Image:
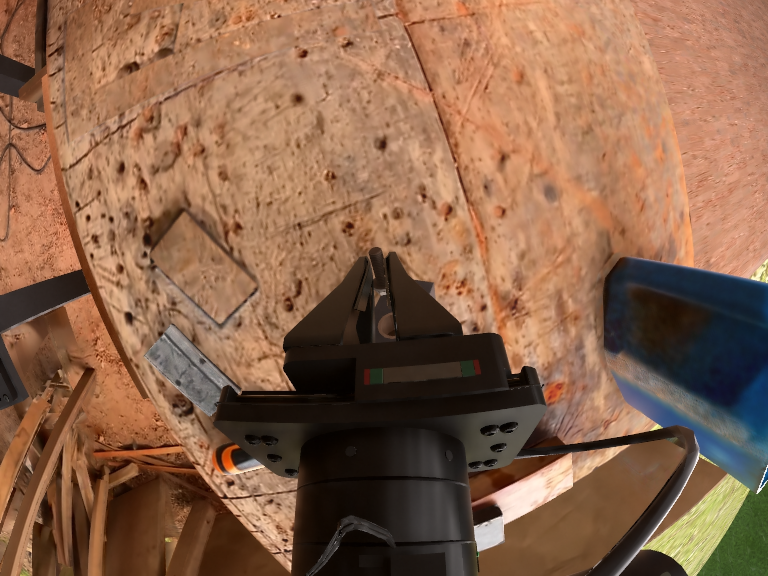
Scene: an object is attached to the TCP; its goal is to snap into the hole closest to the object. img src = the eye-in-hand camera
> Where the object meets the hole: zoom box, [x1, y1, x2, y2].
[320, 240, 460, 380]
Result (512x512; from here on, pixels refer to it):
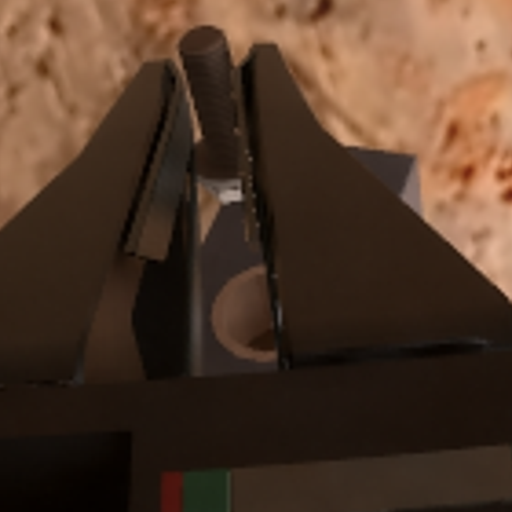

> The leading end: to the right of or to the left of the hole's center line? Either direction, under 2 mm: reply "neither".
neither
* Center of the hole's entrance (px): (270, 310)

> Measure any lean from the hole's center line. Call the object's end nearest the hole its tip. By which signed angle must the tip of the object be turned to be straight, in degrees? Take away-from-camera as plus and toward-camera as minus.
+8°

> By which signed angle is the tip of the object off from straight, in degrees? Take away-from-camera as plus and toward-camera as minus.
-8°
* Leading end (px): (238, 183)
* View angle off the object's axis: 52°
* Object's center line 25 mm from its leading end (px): (202, 45)
